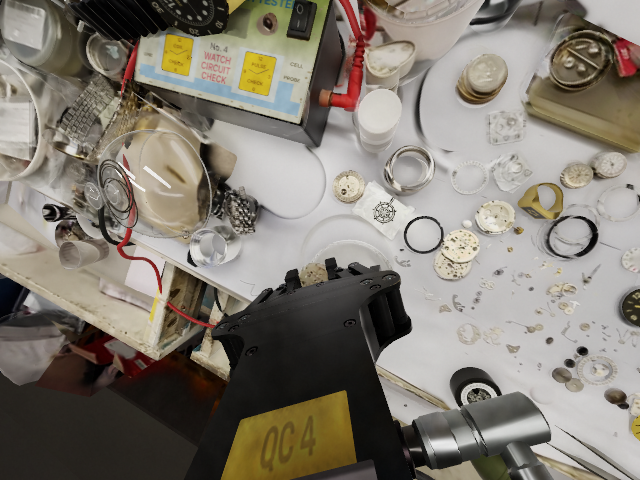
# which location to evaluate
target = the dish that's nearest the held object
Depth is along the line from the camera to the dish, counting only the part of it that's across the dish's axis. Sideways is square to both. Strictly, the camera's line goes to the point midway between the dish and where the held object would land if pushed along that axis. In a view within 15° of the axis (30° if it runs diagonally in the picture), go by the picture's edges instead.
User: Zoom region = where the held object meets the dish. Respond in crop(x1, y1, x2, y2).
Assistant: crop(170, 120, 430, 380)
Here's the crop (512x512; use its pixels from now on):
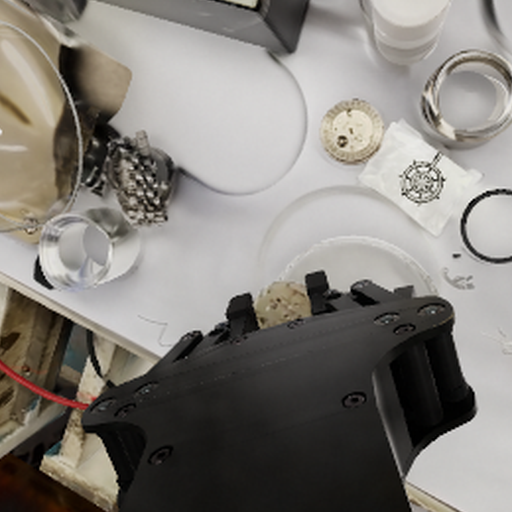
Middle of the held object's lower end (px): [286, 315]
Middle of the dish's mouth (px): [352, 328]
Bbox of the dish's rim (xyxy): [268, 242, 442, 410]
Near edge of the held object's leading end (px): [302, 284]
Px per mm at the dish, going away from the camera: 2.3
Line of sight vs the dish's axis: 18°
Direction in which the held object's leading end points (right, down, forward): [0.23, -0.02, 0.97]
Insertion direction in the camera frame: [0.20, -0.11, 0.97]
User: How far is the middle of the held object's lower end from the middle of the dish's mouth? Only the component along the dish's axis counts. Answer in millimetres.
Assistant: Hard to tell at this size: roughly 15 to 36 mm. A closer look would help.
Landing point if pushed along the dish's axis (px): [299, 299]
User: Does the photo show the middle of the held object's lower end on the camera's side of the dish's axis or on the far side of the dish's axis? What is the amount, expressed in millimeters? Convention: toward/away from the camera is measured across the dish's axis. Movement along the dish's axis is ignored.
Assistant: 0.5 mm to the camera's side
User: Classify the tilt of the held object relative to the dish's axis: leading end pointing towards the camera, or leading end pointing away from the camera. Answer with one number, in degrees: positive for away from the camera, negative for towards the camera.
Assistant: 4
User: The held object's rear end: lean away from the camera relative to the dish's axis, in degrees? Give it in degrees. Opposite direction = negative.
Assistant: -4
